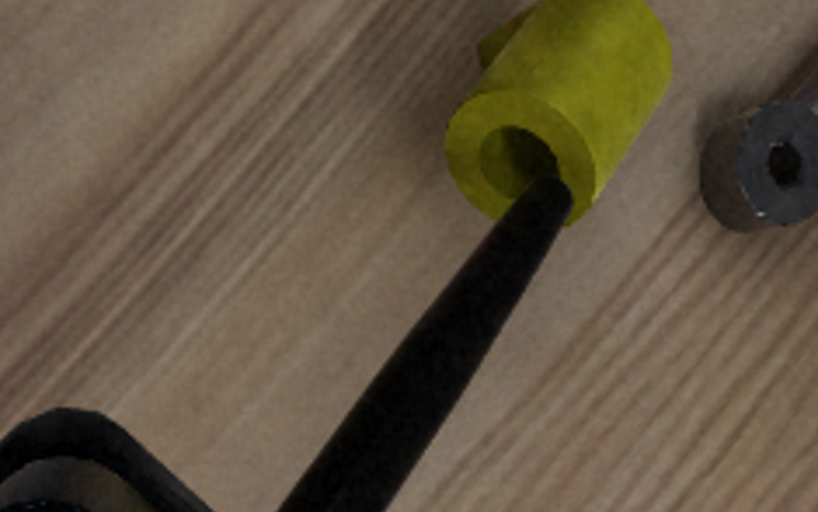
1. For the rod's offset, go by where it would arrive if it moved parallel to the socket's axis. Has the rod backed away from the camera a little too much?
No
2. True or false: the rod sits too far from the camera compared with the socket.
False
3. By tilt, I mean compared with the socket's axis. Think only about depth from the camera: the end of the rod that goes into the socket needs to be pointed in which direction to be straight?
Toward the camera
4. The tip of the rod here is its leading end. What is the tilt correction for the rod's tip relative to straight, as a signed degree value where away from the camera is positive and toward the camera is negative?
-5°
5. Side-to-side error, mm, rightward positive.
7.1 mm
